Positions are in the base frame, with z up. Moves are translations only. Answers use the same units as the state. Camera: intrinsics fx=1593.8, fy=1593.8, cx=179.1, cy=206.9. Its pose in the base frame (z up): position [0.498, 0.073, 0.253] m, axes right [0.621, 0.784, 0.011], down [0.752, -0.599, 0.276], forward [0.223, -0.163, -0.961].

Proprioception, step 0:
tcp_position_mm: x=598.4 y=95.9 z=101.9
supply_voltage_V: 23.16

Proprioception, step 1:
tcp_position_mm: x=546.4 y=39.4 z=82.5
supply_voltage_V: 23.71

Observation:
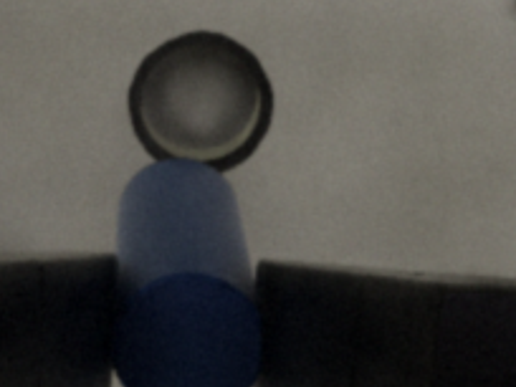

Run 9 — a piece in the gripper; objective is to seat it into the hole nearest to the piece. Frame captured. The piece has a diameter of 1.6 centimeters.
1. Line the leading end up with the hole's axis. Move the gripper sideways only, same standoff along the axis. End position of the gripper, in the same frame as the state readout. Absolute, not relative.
x=543.1 y=46.8 z=82.5
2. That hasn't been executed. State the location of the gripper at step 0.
x=598.4 y=95.9 z=101.9
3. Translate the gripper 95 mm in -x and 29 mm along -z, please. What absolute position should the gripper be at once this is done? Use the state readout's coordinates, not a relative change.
x=451.4 y=39.4 z=53.5
